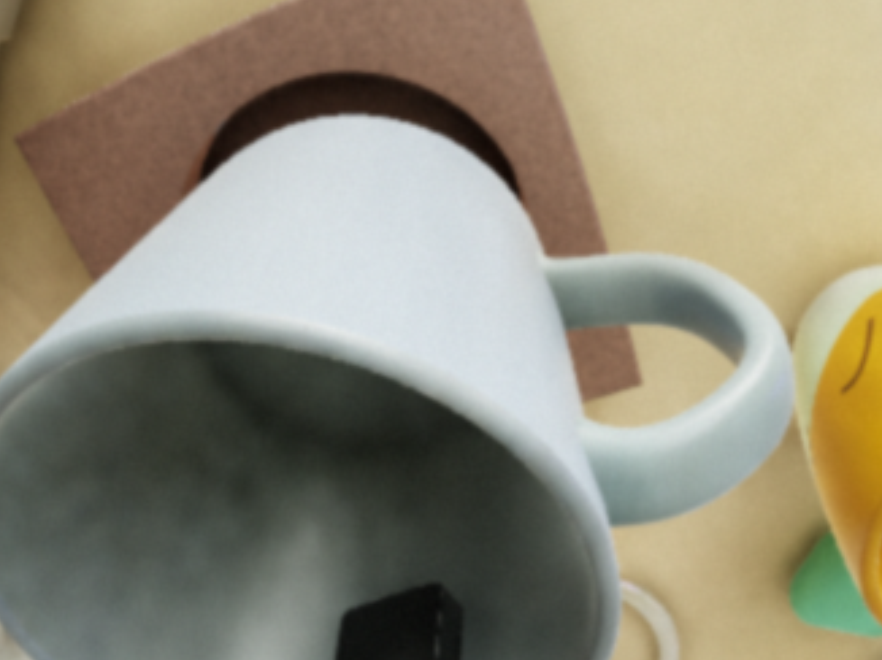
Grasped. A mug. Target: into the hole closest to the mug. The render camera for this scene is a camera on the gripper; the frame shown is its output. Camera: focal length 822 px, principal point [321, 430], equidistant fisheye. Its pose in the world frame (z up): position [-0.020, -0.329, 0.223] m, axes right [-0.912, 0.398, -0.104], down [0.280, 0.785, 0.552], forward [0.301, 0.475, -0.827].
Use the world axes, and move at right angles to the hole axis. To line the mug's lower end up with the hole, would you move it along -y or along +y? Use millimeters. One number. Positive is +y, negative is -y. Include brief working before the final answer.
Move right ≈ -3.9 mm, along [-0.85, 0.52, 0.00]
Move farther from the camera ≈ 0.4 mm, along [0.52, 0.85, 0.00]
y: -3.9 × 0.52 + 0.4 × 0.85 = -1.7 mm
Answer: -1.7
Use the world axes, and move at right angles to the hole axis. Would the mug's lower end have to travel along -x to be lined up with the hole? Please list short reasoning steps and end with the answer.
Move right ≈ -3.9 mm, along [-0.85, 0.52, 0.00]
Move farther from the camera ≈ 0.4 mm, along [0.52, 0.85, 0.00]
x: -3.9 × -0.85 + 0.4 × 0.52 = 3.5 mm
Answer: no
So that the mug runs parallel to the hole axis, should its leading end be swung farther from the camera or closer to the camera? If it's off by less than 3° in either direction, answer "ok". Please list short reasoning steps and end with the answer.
If it were straight, the mug would be seen about 24° from end-on
It's seen about 29° from end-on
Its back end leans 29 - 24 = 5° farther from the camera, so its leading end points closer to the camera
Answer: farther
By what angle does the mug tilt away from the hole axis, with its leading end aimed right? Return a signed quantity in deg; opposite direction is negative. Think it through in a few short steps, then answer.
Leading end at [361, 293]
50 mm back along its center line: [317, 439]
If it were straight, that would be at [341, 422]
The difference has a component of 20.7 px left
At about 6.28 px/mm, that's 20.7 / 6.28 = 3.3 mm
Its back end leans asin(3.3 / 50) = 4° that way, so its leading end points right
Answer: 4
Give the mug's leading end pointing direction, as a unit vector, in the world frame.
[-0.10, -0.04, -0.99]
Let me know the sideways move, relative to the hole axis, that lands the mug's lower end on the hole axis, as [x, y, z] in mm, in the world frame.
[3.5, -1.7, 0.0]
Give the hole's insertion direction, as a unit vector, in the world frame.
[0.00, 0.00, -1.00]
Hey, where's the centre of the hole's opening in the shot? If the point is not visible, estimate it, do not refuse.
[351, 249]
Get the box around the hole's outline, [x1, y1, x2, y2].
[176, 72, 530, 401]
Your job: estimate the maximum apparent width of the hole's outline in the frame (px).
355
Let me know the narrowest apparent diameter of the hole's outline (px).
328
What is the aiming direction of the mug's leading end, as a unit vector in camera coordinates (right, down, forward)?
[0.18, -0.61, 0.77]
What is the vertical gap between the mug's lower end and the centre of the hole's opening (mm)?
24.7
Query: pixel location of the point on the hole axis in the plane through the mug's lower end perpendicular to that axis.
[343, 291]
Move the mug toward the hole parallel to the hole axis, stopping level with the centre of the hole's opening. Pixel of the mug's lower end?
[368, 250]
